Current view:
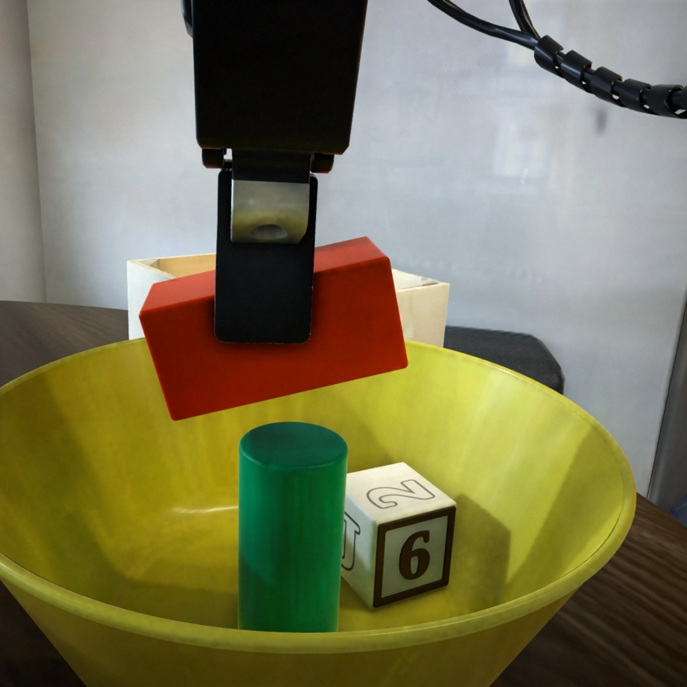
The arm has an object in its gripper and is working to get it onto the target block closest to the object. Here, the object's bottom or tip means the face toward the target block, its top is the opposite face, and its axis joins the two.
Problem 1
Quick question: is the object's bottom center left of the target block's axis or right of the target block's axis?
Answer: Left
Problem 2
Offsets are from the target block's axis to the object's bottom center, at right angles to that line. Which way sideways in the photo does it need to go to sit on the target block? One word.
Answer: right
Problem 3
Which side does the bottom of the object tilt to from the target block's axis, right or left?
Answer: Right
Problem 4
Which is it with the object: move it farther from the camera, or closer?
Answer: Move it closer to the camera, 7.1 mm.
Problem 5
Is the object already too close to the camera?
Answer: No
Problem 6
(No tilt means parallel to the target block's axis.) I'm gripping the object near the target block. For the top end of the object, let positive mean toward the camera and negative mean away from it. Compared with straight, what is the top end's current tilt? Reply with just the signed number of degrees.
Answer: 2.1
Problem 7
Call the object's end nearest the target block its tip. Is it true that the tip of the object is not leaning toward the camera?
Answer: Yes
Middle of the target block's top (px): (294, 442)
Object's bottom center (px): (288, 376)
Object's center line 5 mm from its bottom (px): (284, 359)
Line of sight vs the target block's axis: 64.2°
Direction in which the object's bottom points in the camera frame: [0.19, 0.92, 0.34]
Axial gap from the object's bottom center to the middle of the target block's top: 15.6 mm
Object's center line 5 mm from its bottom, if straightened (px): (289, 358)
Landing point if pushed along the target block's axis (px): (286, 430)
